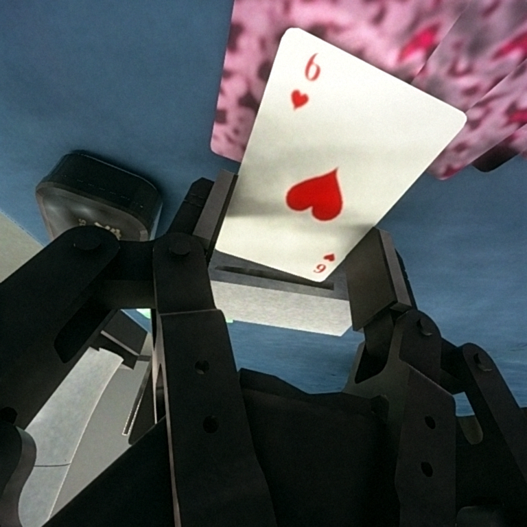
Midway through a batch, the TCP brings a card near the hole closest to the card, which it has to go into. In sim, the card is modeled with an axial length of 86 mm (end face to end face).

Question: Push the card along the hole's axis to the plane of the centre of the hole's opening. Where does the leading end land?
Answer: (268, 273)

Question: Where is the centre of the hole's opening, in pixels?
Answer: (274, 275)

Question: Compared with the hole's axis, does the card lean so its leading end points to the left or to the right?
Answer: left

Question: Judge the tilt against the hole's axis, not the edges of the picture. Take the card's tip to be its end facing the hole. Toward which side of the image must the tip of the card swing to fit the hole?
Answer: Right

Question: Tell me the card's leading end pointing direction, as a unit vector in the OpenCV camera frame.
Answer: [-0.34, 0.60, 0.73]

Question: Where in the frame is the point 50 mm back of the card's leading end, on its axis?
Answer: (318, 184)

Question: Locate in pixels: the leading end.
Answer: (269, 266)

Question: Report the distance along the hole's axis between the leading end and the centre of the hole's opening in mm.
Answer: 6 mm

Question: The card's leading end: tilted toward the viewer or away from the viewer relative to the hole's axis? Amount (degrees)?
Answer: toward, 9.8 deg

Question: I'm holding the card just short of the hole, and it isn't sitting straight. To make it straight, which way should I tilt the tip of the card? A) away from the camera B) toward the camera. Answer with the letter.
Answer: A

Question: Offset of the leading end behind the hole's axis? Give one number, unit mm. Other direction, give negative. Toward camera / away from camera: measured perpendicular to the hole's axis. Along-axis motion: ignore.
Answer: +1

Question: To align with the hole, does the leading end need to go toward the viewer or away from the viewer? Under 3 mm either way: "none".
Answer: none
